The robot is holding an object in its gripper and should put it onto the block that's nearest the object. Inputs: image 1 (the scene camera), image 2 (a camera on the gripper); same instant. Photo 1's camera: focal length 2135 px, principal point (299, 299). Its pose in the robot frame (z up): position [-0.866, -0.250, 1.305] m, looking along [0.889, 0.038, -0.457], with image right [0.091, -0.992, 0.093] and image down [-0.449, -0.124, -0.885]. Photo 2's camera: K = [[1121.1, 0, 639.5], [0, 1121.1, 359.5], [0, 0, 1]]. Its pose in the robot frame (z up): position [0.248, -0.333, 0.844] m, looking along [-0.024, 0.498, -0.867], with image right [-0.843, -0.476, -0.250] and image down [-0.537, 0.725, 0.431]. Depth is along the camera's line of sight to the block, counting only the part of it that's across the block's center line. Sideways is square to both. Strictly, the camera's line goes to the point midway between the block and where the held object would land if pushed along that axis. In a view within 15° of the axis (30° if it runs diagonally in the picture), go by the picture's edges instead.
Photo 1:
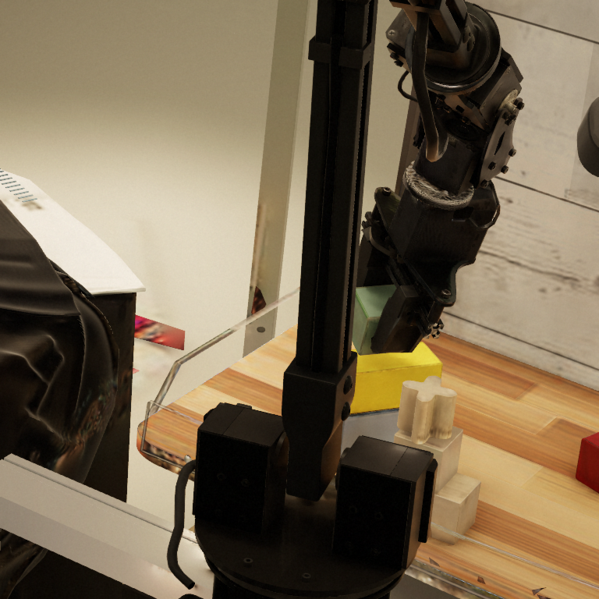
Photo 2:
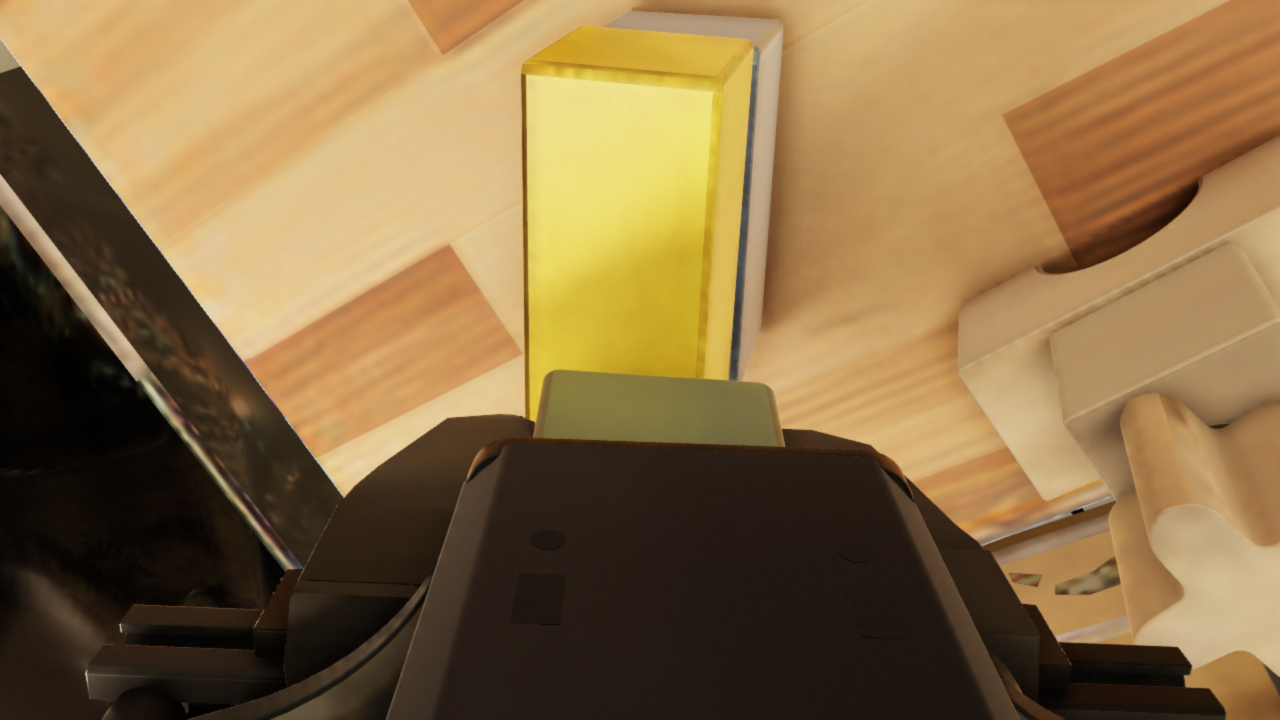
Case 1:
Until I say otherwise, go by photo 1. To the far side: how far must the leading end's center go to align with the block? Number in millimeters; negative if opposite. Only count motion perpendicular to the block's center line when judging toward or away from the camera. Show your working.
Photo 1: leading end at (373, 338), block at (388, 357)
Photo 2: leading end at (650, 467), block at (612, 279)
Let g be the gap along the axis, d the offset away from photo 1's camera, and s the offset to the right in photo 1
s ≈ -9.9 mm
In photo 1 it looks 9.9 mm out along the axis: 0.88 g + 0.48 d = 9.9
In photo 2 it looks 19.1 mm across the axis (right is positive): -1.0 d - 0.07 s = 19.1
Solving: g = 21.3 mm, d = -18.4 mm
Final answer: 18.4
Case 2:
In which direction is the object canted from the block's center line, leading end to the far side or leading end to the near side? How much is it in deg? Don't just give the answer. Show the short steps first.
If it were straight, the object would be seen about 62° from end-on
It's seen about 49° from end-on
Its tail end leans 62 - 49 = 13° to the near side, so its leading end points to the far side
Final answer: 13° to the far side
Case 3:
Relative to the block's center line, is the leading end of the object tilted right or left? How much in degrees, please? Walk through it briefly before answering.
Leading end at (373, 338)
20 mm back along its center line: (380, 312)
If it were straight, that would be at (377, 307)
The difference has a component of 3.7 px right
At about 1.73 px/mm, that's 3.7 / 1.73 = 2.1 mm
Its tail end leans asin(2.1 / 20) = 6° that way, so its leading end points left
Final answer: 6° left
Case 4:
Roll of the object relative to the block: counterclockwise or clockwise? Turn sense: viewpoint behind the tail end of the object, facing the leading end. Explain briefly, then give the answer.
Across its leading end, its midline runs from (350, 340) to (396, 336)
Matched to the block, that would run from (350, 340) to (396, 335)
So it's rolled about 2° clockwise
Final answer: Clockwise
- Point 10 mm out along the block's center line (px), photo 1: (390, 342)
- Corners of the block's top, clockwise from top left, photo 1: (332, 351), (423, 340), (444, 363), (351, 374)
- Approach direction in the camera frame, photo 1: [-0.09, 0.88, 0.46]
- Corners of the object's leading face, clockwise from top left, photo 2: (545, 364), (772, 379), (746, 561), (538, 548)
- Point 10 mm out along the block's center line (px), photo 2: (593, 305)
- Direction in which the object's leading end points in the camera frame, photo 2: [0.01, -0.46, 0.89]
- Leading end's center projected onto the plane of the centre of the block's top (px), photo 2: (685, 395)
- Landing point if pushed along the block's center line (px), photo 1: (369, 369)
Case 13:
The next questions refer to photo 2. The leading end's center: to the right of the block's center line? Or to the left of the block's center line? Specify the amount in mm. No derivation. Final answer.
17.9 mm right
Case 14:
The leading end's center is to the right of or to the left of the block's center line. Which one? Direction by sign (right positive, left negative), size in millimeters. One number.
17.9
